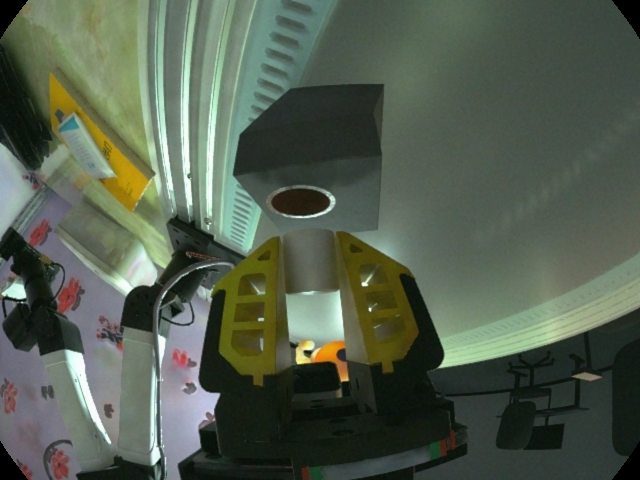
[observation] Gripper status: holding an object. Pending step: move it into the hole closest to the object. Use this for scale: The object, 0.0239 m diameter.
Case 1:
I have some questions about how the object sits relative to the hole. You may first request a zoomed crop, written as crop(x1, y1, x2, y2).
crop(180, 120, 370, 310)
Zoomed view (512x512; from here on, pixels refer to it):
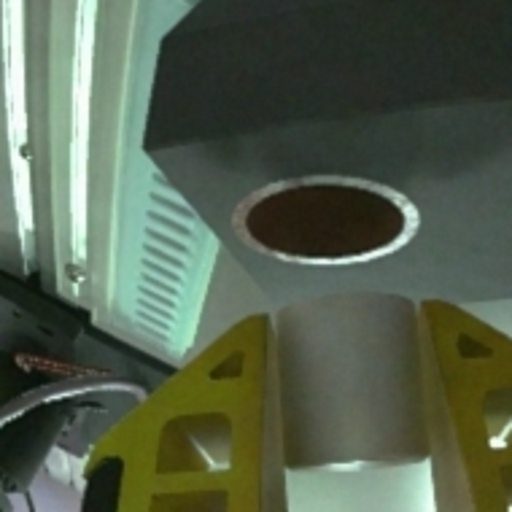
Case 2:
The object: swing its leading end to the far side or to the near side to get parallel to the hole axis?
Far side
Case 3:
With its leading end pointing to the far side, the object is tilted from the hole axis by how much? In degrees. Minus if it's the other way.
-5
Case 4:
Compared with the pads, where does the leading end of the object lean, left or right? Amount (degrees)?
1 deg right
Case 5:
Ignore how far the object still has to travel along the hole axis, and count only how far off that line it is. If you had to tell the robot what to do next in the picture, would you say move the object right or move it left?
I'd say move it left.
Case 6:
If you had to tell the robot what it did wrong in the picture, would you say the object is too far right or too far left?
I'd say it's too far right.
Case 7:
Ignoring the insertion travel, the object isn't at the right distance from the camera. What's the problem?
It's too far from the camera.
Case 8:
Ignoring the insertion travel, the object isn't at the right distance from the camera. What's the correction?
Bring it closer to the camera.
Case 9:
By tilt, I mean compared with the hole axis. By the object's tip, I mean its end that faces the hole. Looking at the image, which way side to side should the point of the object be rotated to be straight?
Right
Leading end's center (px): (345, 313)
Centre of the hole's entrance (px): (325, 225)
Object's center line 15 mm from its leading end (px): (352, 400)
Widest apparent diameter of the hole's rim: 160 px
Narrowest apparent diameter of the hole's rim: 75 px
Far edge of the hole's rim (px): (326, 259)
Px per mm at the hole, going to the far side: 2.7
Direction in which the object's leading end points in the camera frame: [-0.09, -0.96, 0.25]
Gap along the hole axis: 15.2 mm
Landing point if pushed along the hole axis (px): (344, 233)
